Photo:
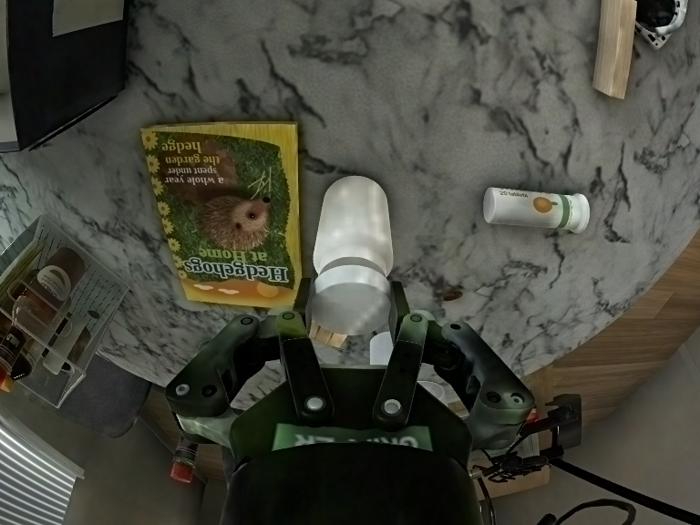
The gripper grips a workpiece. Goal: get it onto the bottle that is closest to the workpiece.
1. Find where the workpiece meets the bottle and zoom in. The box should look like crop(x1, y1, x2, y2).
crop(270, 240, 400, 370)
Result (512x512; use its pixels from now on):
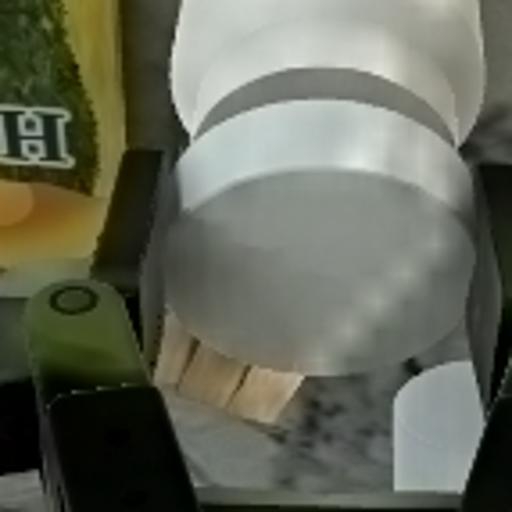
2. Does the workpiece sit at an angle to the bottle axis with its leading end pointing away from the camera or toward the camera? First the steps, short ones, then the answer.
If it were straight, the workpiece would be seen about 46° from end-on
It's seen about 47° from end-on
Its rear end leans 47 - 46 = 1° away from the camera, so its leading end points toward the camera
Answer: toward
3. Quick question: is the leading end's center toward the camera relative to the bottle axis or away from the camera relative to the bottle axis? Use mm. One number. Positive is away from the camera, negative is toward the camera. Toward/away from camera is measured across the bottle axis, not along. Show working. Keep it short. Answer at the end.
Leading end at (320, 215), bottle at (323, 171)
Gap along the axis ≈ 7.0 mm
Pushed straight on, it lands at (322, 182)
Its miss has a component of 11.4 px away from the camera
Scale that way ≈ 4.73 px/mm
Offset = 11.4 / 4.73 = 2.4 mm
Answer: 2.4
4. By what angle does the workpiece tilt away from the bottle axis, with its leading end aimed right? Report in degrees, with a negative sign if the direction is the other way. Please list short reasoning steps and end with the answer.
Leading end at (320, 215)
10 mm back along its center line: (320, 266)
If it were straight, that would be at (318, 264)
The difference has a component of 1.8 px right
At about 6.96 px/mm, that's 1.8 / 6.96 = 0.3 mm
Its rear end leans asin(0.3 / 10) = 2° that way, so its leading end points left
Answer: -2
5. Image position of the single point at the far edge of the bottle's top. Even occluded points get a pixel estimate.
(319, 263)
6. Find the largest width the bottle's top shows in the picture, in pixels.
271 px
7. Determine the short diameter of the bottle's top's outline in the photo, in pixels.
195 px
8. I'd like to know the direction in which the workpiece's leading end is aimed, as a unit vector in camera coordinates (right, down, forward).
[0.01, -0.67, 0.74]
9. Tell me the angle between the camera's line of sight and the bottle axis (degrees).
44°
